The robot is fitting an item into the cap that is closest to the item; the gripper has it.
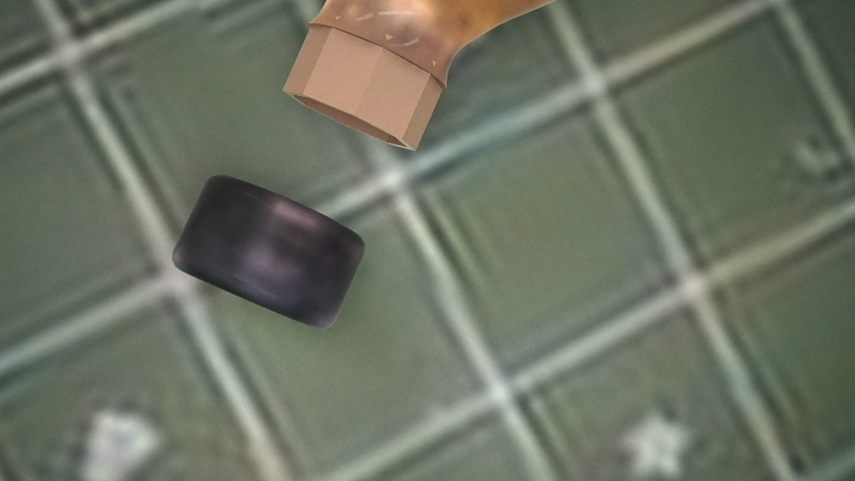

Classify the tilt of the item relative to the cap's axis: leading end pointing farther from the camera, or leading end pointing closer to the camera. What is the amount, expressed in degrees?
farther, 5.4 deg
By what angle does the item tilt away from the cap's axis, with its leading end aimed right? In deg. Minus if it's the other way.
-0.1
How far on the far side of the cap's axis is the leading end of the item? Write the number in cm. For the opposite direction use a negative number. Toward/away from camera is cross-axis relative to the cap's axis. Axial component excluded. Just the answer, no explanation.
-0.47
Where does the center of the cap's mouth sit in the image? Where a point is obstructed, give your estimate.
(289,207)
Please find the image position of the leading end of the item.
(349,121)
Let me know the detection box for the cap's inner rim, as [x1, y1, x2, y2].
[219, 174, 358, 238]
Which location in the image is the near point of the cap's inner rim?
(291,200)
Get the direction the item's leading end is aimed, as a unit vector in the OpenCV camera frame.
[-0.41, 0.91, -0.02]
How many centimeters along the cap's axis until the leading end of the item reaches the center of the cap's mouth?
1.72 cm
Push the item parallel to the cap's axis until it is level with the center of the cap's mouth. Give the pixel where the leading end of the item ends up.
(308,212)
